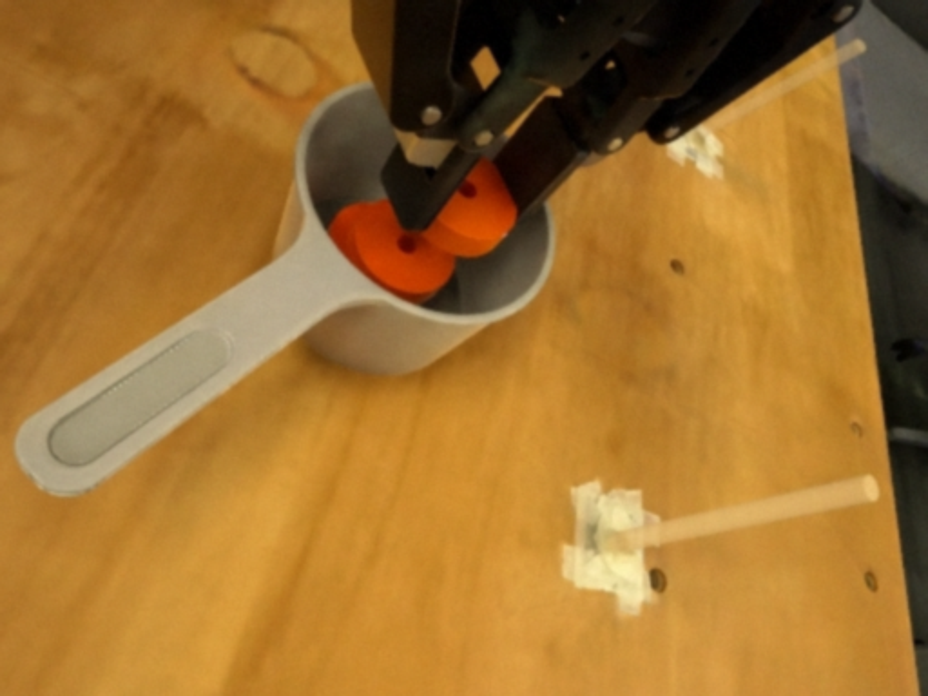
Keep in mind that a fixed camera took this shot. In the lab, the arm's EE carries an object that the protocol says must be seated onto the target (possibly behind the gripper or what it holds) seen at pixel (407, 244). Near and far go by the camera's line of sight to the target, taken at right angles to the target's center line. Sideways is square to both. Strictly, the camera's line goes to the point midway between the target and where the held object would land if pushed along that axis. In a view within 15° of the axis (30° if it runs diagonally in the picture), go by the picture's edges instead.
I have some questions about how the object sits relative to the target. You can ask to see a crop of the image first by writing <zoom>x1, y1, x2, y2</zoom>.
<zoom>350, 100, 580, 330</zoom>
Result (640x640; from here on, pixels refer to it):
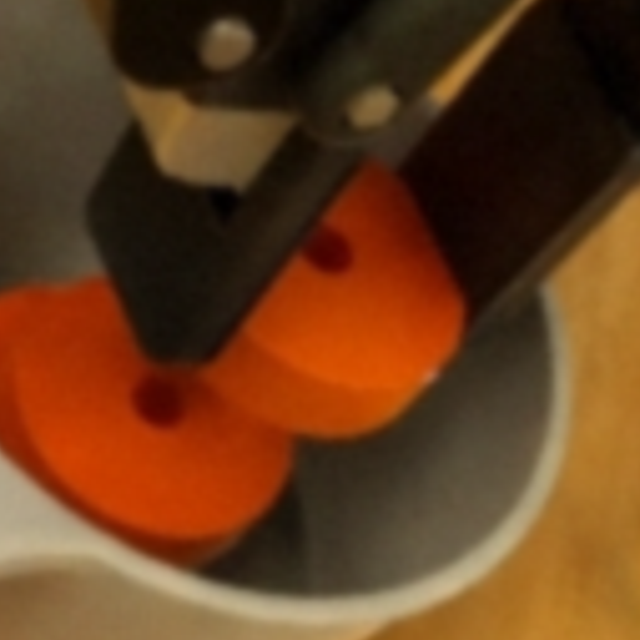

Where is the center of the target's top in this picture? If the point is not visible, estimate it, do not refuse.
(159, 402)

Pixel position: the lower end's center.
(282, 302)

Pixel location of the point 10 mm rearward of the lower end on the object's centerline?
(324, 247)

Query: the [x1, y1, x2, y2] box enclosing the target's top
[15, 274, 294, 534]

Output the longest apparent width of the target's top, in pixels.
305 px

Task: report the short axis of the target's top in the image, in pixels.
233 px

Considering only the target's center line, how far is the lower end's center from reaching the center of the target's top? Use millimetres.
22.0 mm

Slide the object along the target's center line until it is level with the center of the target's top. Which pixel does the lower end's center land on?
(204, 402)

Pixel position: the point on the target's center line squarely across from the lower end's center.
(234, 300)

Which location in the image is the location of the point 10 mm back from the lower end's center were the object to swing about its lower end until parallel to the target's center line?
(322, 251)

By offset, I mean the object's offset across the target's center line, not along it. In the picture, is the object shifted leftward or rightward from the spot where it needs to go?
It's shifted rightward.

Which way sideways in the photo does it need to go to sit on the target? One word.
left

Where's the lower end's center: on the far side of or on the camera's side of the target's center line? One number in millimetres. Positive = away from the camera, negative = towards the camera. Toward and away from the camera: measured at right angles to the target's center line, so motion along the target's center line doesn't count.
4.4

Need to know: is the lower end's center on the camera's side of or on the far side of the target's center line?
Far side

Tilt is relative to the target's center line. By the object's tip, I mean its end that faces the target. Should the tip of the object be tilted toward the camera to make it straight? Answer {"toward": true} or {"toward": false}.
{"toward": false}
